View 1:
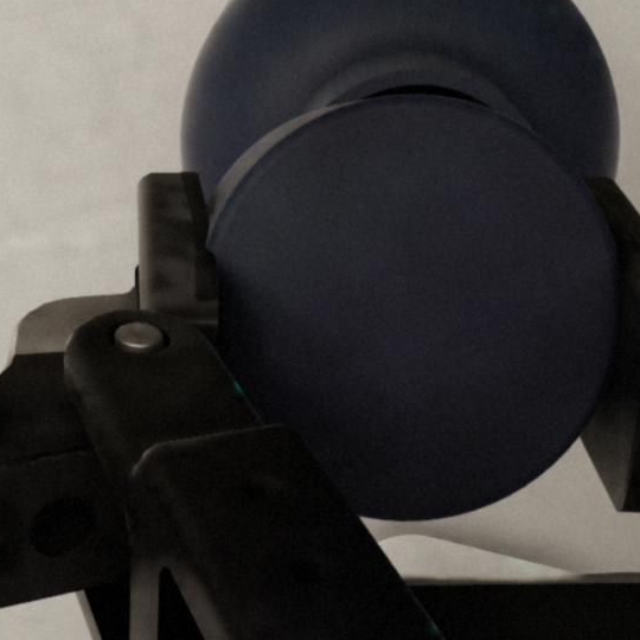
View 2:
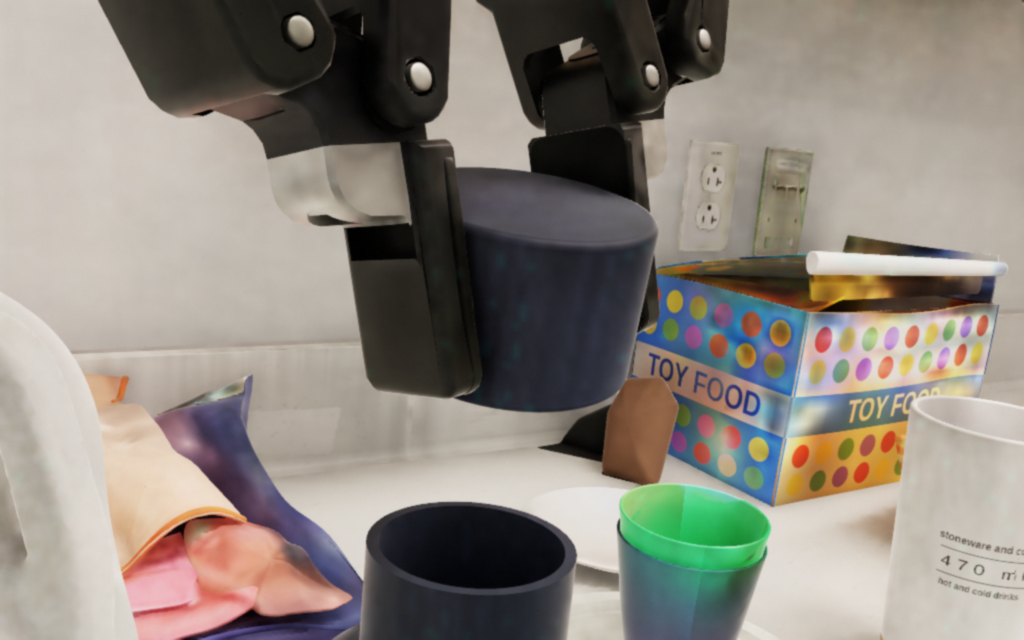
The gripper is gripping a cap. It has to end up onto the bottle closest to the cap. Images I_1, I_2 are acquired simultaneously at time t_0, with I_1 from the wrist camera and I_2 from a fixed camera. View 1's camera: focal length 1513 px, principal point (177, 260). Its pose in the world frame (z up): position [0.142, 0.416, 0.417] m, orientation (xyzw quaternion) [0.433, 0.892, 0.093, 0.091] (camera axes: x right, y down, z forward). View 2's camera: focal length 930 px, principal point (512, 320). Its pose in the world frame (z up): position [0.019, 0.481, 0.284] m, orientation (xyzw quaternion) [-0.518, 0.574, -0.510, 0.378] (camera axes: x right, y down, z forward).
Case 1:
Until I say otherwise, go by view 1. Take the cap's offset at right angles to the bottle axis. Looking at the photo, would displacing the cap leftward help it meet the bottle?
No
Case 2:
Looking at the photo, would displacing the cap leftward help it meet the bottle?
No
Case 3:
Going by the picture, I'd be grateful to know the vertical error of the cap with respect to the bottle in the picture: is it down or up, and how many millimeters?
Down, 2.9 mm
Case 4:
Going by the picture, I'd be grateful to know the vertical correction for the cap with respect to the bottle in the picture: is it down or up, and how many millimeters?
Up, 2.9 mm
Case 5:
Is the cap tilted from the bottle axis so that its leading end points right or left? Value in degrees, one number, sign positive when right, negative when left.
-6
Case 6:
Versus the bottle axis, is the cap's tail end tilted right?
Yes
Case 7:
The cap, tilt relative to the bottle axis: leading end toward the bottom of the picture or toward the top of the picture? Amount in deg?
Down, 10°
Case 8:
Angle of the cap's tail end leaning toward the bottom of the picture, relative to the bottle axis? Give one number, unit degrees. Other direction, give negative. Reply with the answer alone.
-10
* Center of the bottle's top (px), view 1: (416, 203)
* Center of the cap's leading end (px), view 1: (369, 284)
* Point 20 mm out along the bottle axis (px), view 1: (428, 237)
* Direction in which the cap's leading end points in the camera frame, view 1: [-0.03, -0.08, 1.00]
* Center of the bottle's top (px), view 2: (472, 543)
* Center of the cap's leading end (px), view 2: (506, 355)
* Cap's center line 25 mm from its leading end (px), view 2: (528, 218)
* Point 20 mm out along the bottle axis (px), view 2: (482, 433)
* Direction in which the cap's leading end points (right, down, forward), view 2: [-0.15, 0.91, 0.38]
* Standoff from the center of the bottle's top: 31.9 mm
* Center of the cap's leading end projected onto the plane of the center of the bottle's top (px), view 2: (490, 526)
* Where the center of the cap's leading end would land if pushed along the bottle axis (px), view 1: (359, 223)
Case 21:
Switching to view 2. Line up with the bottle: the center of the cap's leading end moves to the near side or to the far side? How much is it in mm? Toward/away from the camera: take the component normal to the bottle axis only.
Near side, 7.6 mm
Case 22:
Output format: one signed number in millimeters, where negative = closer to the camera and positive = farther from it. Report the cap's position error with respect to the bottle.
7.6
